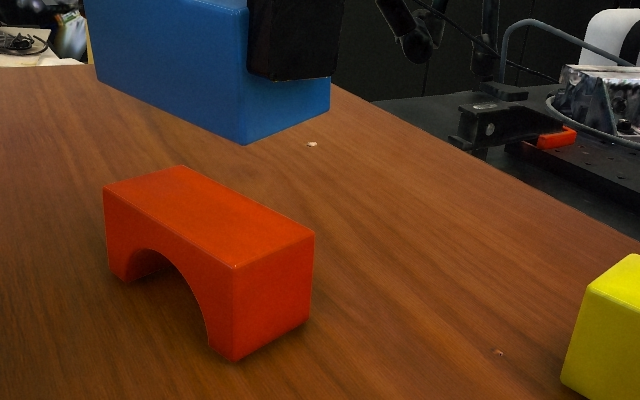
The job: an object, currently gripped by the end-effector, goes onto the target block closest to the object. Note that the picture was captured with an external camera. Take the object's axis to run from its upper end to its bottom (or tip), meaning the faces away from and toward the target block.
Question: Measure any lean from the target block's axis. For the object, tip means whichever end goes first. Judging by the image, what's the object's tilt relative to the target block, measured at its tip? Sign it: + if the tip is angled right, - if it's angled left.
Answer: 5°

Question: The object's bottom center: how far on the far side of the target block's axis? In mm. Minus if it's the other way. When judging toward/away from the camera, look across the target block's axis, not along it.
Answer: -3.9

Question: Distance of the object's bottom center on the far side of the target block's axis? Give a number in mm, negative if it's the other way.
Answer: -3.9

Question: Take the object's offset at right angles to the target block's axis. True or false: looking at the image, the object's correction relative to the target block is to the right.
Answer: False

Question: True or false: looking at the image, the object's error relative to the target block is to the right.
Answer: True

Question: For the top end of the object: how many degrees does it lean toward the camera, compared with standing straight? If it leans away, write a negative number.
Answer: +5°

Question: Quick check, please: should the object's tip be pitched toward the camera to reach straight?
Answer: Yes

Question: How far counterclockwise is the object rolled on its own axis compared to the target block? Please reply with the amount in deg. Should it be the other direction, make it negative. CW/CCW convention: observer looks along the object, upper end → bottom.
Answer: -1

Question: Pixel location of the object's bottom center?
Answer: (207, 96)

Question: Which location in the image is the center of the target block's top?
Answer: (204, 207)

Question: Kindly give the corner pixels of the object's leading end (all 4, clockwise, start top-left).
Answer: (94, 82), (181, 57), (333, 111), (243, 149)

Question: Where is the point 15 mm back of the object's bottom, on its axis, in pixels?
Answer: (201, 37)

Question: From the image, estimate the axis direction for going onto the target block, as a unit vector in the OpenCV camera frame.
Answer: [-0.08, 0.90, 0.42]

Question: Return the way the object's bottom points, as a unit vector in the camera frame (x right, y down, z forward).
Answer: [0.00, 0.86, 0.51]

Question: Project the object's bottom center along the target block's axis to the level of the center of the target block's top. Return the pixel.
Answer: (207, 213)

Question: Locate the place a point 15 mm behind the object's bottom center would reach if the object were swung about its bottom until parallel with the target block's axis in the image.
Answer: (207, 35)
